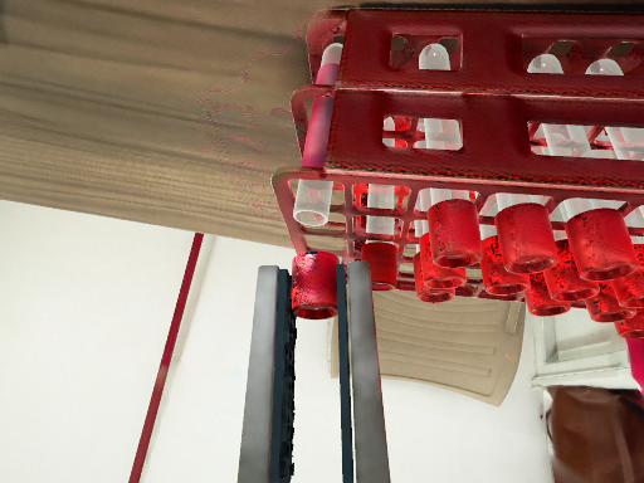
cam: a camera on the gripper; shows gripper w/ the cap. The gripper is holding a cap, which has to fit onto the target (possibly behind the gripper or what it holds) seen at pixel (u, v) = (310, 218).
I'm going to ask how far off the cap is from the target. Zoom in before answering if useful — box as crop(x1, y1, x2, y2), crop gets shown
crop(240, 170, 410, 340)
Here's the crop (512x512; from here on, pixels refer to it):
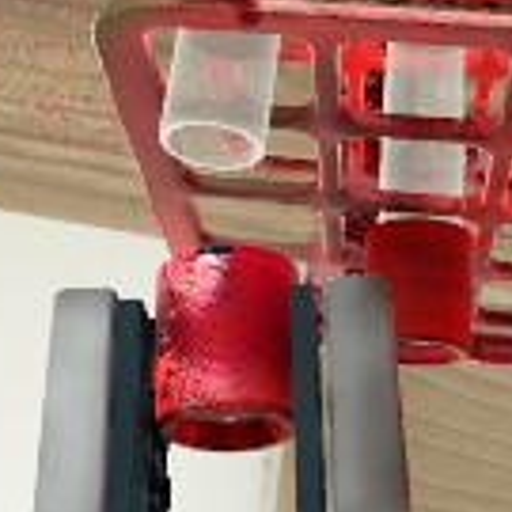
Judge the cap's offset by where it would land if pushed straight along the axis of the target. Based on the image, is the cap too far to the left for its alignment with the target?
No
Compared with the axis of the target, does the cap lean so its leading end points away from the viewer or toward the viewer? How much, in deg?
5° away
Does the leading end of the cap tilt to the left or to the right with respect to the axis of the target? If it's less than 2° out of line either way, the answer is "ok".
Left
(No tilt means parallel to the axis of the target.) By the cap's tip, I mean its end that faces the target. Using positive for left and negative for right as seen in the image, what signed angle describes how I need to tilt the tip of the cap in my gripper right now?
-8°
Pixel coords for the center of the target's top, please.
(211, 146)
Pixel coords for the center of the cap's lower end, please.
(228, 275)
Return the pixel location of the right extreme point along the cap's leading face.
(299, 277)
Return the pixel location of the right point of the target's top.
(265, 154)
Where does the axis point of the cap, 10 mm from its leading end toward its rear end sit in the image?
(228, 368)
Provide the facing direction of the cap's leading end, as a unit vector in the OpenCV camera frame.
[-0.01, -0.88, 0.47]
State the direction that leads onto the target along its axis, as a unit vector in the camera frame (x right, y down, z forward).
[0.13, -0.91, 0.40]
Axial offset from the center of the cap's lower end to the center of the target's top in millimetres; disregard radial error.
14 mm
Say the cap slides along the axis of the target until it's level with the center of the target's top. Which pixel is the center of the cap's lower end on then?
(246, 152)
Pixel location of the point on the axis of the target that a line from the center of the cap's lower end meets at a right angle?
(191, 269)
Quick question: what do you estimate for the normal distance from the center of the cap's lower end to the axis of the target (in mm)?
4
